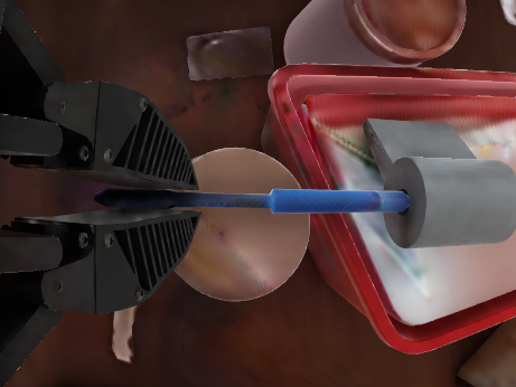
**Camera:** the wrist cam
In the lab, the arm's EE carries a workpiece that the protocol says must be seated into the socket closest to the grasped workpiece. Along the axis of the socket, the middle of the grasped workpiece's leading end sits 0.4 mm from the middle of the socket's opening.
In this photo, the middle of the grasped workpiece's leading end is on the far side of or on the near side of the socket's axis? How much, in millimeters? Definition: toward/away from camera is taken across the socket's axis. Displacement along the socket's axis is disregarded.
4.0 mm to the near side

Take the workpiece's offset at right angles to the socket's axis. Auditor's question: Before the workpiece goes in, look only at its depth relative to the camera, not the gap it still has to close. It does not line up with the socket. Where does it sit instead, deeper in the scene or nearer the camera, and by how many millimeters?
Nearer the camera, 4.0 mm

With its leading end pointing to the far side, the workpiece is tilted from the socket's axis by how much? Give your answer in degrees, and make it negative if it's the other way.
-1
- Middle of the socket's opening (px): [402, 202]
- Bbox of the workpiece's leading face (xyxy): [402, 192, 410, 210]
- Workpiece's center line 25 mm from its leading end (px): [347, 201]
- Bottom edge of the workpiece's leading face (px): [406, 210]
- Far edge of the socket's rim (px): [396, 202]
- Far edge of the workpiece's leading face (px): [402, 201]
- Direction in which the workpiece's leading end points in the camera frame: [0.91, 0.04, 0.41]
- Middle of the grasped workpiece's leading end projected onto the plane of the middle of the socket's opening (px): [407, 201]
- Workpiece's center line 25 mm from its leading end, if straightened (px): [347, 201]
